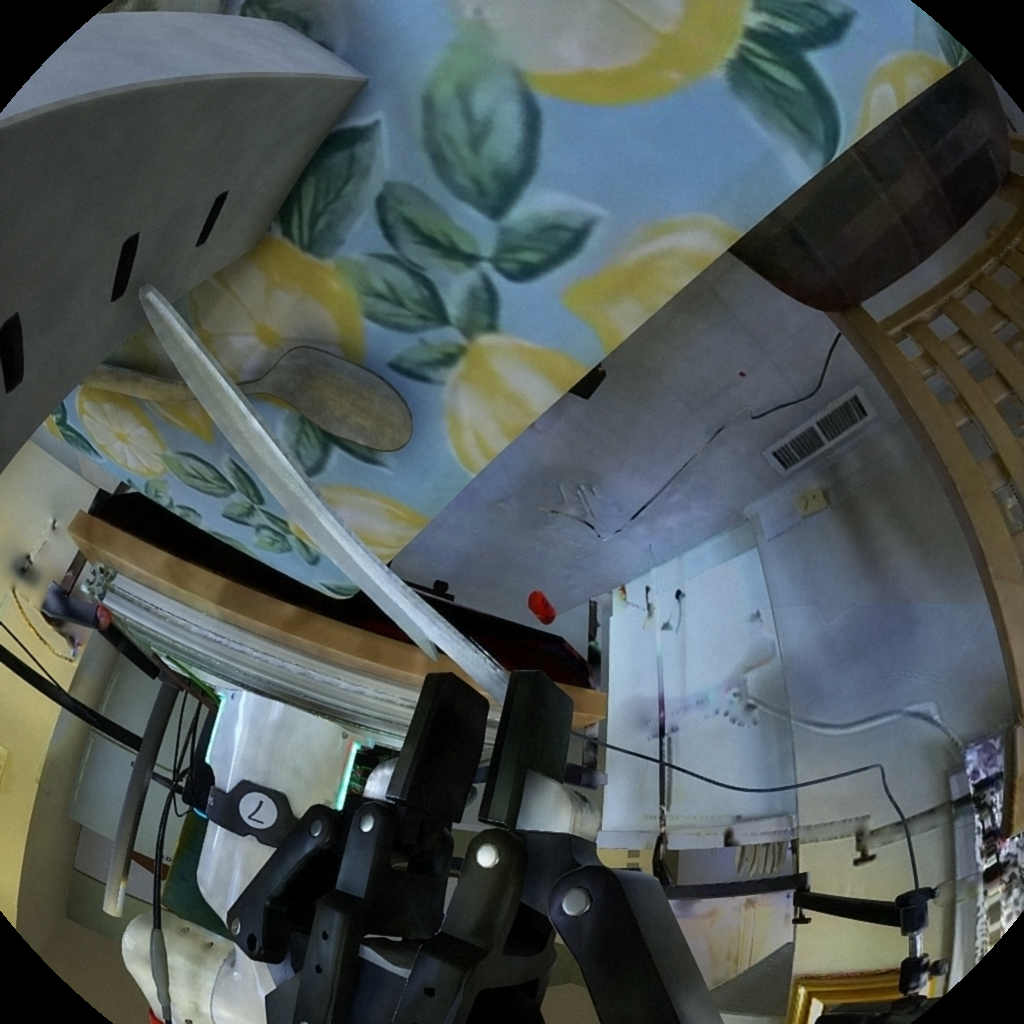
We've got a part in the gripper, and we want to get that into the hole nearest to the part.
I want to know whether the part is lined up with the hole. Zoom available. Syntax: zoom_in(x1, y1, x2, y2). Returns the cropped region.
zoom_in(60, 140, 360, 440)
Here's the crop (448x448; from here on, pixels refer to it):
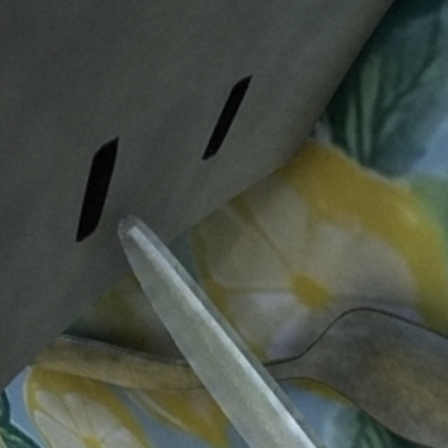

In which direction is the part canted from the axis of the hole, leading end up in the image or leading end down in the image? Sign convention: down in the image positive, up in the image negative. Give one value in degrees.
-14

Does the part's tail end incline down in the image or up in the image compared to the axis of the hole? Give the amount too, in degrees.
Down, 14°

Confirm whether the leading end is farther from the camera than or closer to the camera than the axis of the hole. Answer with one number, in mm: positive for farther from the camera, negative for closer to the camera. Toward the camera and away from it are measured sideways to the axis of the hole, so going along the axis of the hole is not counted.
+7.0

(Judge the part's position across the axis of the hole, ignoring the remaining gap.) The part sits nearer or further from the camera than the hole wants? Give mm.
Further, 7.0 mm.

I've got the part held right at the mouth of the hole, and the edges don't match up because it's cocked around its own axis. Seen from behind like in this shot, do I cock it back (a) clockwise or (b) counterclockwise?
a

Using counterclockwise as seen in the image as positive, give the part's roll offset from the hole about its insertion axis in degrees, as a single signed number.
8
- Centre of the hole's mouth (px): [96, 191]
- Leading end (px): [121, 220]
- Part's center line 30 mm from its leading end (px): [237, 380]
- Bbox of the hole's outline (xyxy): [77, 143, 116, 238]
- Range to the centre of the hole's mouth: 9.9 cm
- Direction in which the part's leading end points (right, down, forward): [-0.55, -0.72, -0.43]
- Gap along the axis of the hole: 2.6 mm
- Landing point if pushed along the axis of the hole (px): [109, 211]
